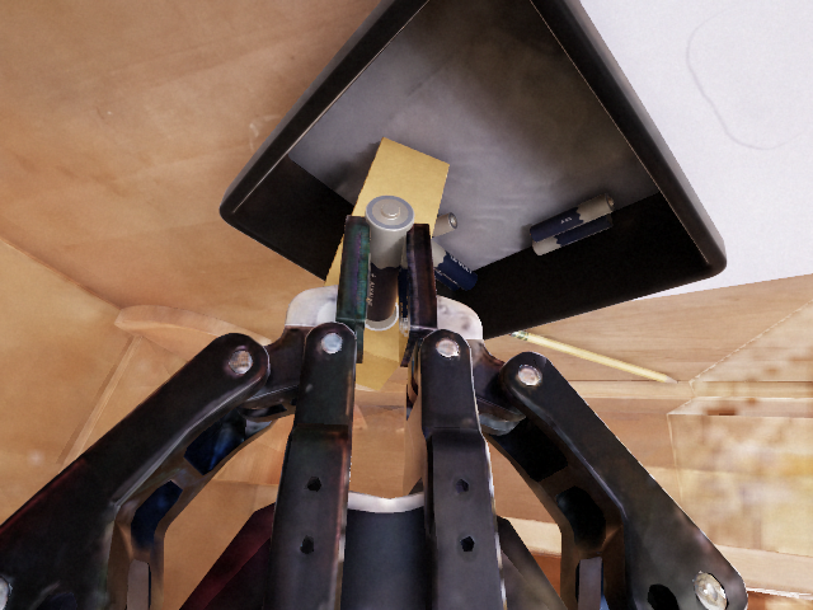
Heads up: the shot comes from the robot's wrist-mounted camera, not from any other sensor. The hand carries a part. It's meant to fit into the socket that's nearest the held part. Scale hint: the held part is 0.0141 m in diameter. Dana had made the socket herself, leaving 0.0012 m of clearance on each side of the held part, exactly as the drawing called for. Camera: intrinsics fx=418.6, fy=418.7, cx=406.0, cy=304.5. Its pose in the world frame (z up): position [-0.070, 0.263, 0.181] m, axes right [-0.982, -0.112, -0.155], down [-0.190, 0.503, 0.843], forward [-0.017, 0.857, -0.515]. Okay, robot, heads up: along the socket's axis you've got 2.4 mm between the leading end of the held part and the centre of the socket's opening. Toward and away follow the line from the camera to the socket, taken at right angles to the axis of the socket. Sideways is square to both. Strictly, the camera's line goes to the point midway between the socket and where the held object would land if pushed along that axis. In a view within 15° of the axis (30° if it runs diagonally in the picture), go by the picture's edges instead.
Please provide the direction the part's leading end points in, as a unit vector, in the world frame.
[0.02, 1.00, 0.05]
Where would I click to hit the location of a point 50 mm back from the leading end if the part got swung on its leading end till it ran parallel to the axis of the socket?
x=417, y=224
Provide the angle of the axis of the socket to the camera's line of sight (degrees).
30.4 degrees
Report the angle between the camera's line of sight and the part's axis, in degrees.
33.1 degrees
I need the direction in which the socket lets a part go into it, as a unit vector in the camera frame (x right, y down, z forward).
[-0.29, 0.46, 0.84]
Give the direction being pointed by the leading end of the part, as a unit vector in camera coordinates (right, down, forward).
[-0.14, 0.54, 0.83]
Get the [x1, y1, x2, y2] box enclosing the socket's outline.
[355, 290, 396, 328]
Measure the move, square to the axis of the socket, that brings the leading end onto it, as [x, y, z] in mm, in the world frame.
[-0.5, 0.1, -0.1]
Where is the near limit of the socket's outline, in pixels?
x=367, y=326
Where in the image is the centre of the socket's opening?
x=376, y=309
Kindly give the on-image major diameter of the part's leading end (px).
37 px
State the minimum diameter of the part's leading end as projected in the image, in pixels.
31 px
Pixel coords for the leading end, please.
x=376, y=306
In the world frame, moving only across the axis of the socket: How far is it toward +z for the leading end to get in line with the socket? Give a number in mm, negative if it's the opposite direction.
-0.1
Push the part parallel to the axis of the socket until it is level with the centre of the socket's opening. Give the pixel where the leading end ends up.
x=374, y=309
